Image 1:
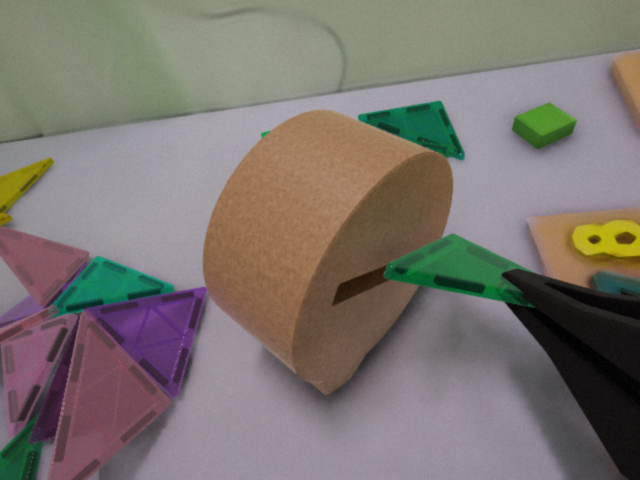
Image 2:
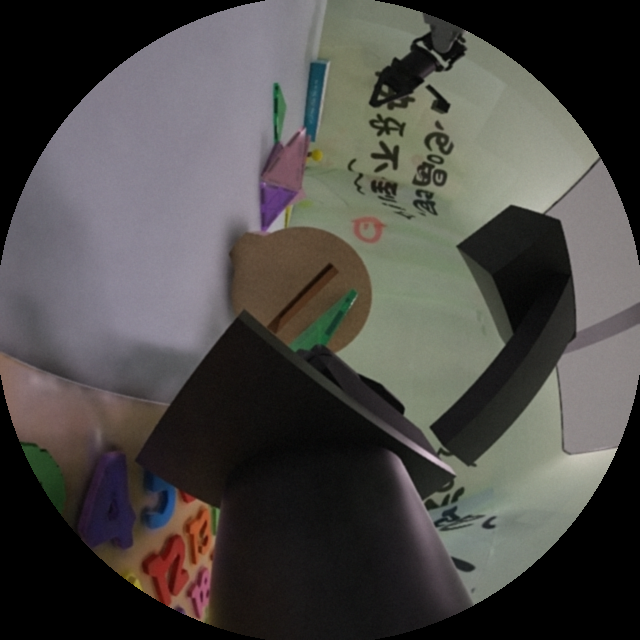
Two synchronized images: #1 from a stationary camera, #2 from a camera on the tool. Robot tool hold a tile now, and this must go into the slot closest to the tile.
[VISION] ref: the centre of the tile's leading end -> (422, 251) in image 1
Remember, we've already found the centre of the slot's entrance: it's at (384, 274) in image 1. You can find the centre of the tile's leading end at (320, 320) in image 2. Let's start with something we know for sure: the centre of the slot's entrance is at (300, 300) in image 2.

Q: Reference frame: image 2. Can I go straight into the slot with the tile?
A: No. Swing the tile's tail end 2° right and 2° closer to the camera, pivoting on its leading end. Shift the tile 16.4 mm left and 11.8 mm closer to the camera. Then slide it straight in.
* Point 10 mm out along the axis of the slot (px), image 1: (402, 285)
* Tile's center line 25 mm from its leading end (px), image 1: (477, 279)
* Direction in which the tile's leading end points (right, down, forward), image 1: [-0.77, -0.45, 0.46]
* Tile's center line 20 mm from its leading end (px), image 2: (320, 333)
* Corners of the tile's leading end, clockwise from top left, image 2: (288, 344), (352, 288), (357, 293), (293, 348)
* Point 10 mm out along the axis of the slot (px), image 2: (300, 304)
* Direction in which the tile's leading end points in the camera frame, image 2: [0.01, -0.43, 0.90]
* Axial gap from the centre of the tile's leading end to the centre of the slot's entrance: 13.1 mm
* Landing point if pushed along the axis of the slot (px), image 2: (320, 314)
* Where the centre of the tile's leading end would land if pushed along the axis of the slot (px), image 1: (396, 237)

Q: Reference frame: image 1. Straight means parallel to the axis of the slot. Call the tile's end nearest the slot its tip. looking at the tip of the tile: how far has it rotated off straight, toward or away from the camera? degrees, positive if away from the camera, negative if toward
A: -3°

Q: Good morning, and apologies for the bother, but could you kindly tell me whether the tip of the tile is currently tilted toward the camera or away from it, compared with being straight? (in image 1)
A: Toward
